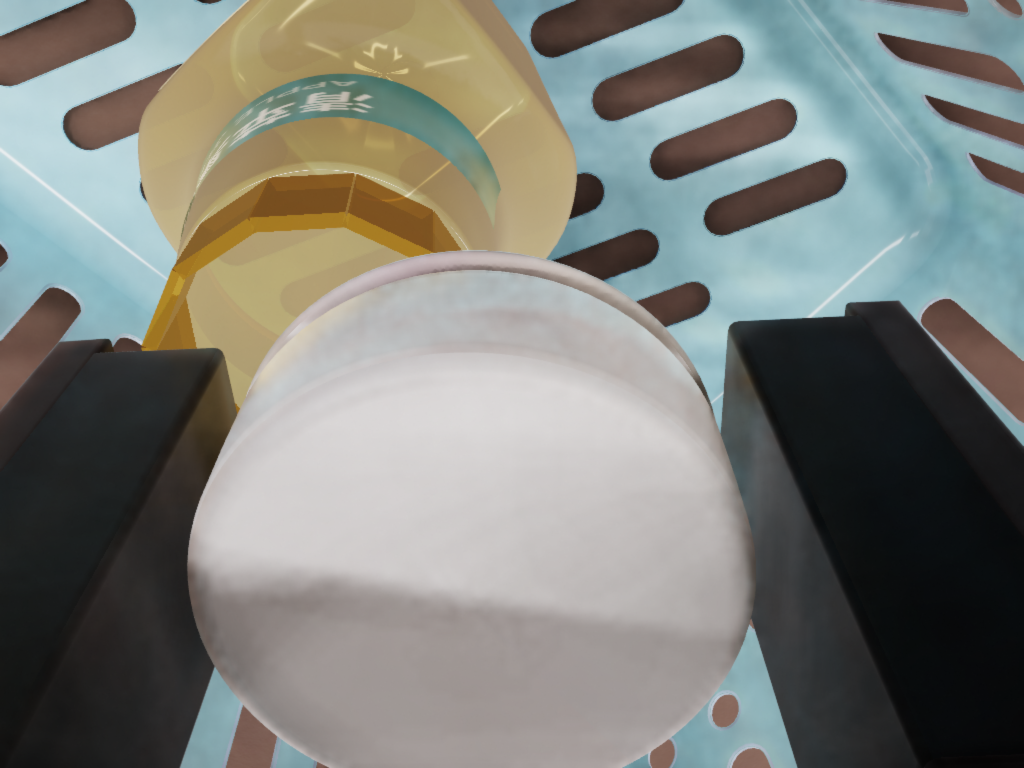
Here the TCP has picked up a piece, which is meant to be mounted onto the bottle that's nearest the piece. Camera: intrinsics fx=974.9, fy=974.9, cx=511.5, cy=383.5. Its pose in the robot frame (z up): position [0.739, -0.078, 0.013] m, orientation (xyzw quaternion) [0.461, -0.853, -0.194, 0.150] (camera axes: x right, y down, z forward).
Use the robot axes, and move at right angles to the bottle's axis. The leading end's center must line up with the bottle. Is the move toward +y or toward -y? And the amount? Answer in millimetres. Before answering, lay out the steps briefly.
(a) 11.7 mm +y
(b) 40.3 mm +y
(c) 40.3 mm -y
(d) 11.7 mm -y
Move to the right ≈ -14.4 mm, along [-0.62, -0.78, 0.00]
Move further from the camera ≈ 0.8 mm, along [-0.78, 0.62, 0.00]
y: -14.4 × -0.78 + 0.8 × 0.62 = 11.7 mm
Answer: a
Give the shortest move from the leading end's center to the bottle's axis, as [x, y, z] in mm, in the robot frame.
[8.3, 11.9, 0.0]
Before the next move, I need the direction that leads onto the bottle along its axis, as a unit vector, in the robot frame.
[0.00, 0.00, -1.00]
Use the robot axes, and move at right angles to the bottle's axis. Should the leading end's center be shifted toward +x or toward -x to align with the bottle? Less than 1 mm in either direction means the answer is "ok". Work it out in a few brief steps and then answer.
Move to the right ≈ -14.4 mm, along [-0.62, -0.78, 0.00]
Move further from the camera ≈ 0.8 mm, along [-0.78, 0.62, 0.00]
x: -14.4 × -0.62 + 0.8 × -0.78 = 8.3 mm
Answer: +x
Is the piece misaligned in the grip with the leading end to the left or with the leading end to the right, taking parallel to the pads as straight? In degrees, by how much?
0°
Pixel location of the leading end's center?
[479, 474]
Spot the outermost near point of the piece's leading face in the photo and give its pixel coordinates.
[504, 249]
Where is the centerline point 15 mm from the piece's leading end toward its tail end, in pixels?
[473, 593]
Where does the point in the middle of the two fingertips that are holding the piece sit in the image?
[483, 406]
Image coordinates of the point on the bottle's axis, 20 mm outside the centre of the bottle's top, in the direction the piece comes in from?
[295, 493]
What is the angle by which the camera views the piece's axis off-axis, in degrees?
33°
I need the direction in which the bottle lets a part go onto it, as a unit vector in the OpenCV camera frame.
[-0.08, -0.47, 0.88]
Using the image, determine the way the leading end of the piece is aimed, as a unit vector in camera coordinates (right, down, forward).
[0.00, -0.46, 0.89]
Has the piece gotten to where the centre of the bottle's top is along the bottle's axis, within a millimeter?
no
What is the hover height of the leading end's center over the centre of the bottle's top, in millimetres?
17.2 mm
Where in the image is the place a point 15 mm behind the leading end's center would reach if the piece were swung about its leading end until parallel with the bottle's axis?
[489, 594]
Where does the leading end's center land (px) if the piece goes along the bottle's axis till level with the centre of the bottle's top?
[470, 377]
